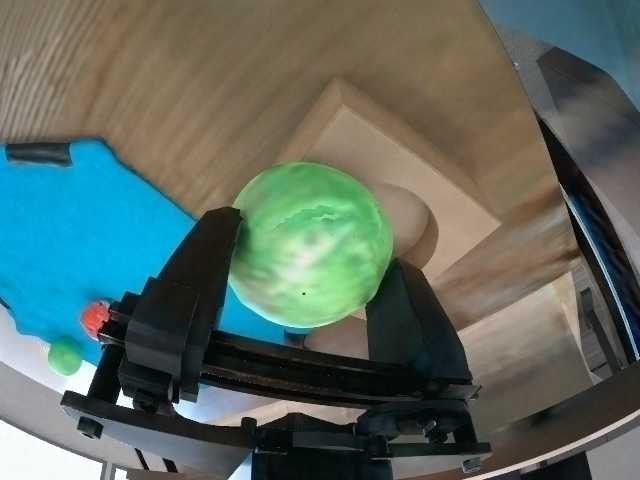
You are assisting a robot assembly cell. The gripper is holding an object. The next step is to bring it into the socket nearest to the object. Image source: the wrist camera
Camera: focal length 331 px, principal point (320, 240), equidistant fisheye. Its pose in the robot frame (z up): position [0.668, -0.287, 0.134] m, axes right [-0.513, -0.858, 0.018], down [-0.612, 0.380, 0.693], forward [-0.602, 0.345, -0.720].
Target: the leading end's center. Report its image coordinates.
(305, 243)
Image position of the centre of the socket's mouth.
(367, 246)
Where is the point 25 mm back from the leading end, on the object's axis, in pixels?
(305, 290)
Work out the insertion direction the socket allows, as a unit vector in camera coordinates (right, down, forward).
[-0.02, -0.69, 0.72]
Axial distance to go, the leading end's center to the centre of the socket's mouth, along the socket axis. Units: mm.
11.4 mm
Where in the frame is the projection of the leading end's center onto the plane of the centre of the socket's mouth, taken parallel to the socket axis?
(306, 222)
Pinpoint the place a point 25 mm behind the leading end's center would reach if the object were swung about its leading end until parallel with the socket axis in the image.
(304, 298)
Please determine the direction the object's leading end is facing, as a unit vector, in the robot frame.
[-0.13, 0.10, -0.99]
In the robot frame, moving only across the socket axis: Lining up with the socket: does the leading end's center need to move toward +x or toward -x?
-x
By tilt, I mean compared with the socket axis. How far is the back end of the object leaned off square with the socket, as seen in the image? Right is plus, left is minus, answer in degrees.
2°
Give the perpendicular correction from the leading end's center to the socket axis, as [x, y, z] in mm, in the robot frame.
[-24.9, -15.0, 0.0]
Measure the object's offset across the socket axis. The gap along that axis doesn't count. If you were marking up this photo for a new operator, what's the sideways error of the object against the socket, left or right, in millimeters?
Left, 24.1 mm
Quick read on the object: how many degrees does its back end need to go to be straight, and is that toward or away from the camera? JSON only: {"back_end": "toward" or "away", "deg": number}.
{"back_end": "away", "deg": 9}
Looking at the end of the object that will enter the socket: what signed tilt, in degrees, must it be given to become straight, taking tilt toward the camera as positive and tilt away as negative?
9°
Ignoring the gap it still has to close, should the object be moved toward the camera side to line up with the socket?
No
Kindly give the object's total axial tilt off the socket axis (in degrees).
9 degrees
